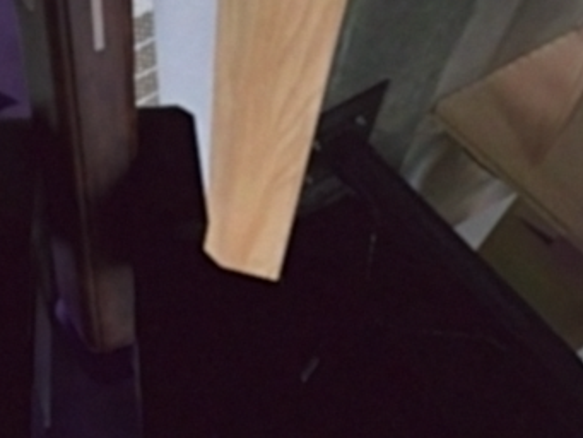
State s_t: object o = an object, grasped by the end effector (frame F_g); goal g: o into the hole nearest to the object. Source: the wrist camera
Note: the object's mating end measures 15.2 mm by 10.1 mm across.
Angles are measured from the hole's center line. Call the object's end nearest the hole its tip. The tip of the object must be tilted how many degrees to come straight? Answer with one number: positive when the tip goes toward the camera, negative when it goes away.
-8.5°
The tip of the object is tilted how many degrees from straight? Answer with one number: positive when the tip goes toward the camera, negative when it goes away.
+8.5°
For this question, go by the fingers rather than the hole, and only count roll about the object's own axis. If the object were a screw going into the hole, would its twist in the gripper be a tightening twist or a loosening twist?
It would be a loosening twist of 24.3 degrees.
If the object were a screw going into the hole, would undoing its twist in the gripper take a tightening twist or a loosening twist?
It would take a tightening twist of 24.3 degrees.
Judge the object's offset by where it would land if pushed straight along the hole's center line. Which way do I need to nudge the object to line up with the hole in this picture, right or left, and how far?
Right, 2 mm
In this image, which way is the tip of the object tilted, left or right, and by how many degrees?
Right, 1.5 degrees
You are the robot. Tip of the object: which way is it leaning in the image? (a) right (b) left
a
